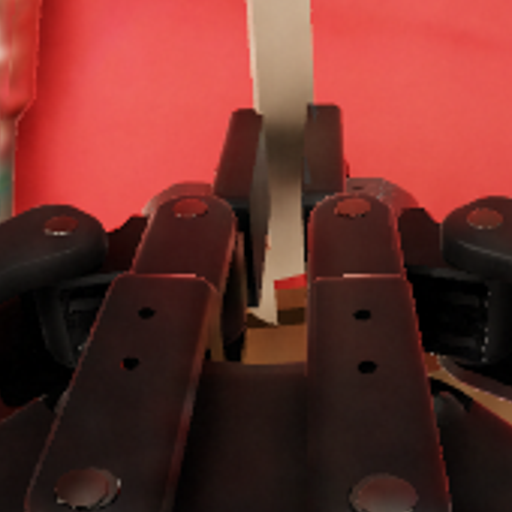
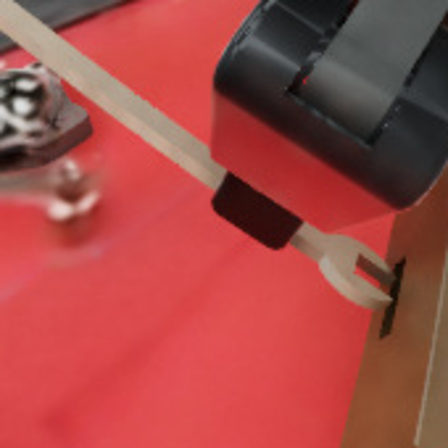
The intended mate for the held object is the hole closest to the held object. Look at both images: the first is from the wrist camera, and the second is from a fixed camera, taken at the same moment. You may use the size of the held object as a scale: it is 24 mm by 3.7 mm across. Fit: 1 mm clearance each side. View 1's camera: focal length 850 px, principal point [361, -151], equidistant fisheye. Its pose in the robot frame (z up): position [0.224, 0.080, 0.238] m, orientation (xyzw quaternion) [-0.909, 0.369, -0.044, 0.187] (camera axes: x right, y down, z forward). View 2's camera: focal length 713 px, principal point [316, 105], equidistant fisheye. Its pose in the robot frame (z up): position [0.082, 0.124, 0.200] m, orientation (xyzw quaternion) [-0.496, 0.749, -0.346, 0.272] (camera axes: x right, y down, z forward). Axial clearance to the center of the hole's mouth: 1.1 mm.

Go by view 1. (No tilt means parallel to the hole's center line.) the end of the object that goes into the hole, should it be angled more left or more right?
right
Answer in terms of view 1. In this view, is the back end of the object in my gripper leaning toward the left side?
No
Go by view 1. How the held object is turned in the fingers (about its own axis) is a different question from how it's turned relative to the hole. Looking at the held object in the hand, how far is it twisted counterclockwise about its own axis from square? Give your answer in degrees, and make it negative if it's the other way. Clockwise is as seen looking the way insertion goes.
+22
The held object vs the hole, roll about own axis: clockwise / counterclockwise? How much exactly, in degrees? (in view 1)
22° counterclockwise
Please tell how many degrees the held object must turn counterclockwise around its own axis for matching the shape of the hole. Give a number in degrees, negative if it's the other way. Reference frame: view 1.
-22
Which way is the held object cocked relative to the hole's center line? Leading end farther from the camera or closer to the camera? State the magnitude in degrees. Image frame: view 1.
0°
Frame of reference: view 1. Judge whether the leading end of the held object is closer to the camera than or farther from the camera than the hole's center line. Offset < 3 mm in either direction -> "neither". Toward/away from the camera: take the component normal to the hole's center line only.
neither
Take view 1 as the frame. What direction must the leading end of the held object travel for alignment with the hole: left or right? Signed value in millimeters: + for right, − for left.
0
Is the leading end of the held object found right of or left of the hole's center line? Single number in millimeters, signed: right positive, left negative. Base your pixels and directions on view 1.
0
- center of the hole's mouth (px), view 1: [297, 315]
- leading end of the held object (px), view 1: [298, 313]
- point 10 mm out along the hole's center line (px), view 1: [288, 283]
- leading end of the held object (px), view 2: [390, 293]
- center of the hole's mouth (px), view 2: [393, 297]
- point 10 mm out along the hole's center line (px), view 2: [362, 279]
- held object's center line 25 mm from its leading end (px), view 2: [313, 240]
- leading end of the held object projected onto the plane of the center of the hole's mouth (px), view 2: [394, 295]
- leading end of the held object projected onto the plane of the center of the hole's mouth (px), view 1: [299, 316]
